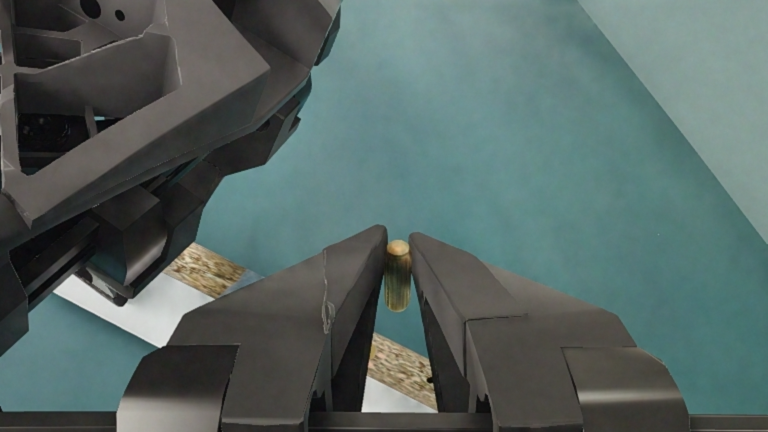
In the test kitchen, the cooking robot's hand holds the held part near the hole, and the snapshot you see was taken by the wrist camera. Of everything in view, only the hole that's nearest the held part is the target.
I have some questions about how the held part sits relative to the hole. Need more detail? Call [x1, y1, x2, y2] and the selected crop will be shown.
[310, 242, 500, 432]
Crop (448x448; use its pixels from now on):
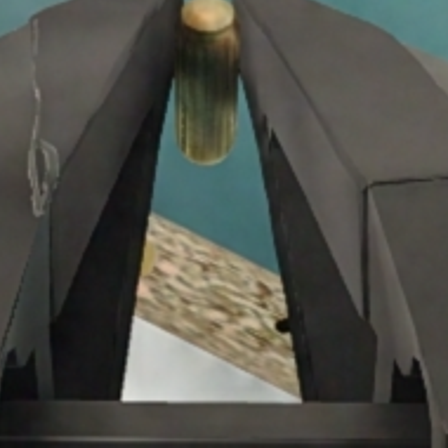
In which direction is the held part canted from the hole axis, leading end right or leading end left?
Right
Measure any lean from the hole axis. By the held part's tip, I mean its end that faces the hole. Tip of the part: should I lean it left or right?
Left.
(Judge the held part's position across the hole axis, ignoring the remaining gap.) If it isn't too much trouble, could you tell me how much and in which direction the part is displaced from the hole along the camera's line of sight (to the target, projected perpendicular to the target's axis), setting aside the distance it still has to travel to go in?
6.4 mm away from the camera
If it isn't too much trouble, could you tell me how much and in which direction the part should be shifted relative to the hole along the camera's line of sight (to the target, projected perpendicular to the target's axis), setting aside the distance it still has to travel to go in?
6.4 mm toward the camera
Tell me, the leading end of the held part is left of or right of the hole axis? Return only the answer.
Right
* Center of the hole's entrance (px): [125, 253]
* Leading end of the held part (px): [205, 147]
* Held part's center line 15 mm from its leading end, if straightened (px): [233, 76]
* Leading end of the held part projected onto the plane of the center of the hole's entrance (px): [173, 228]
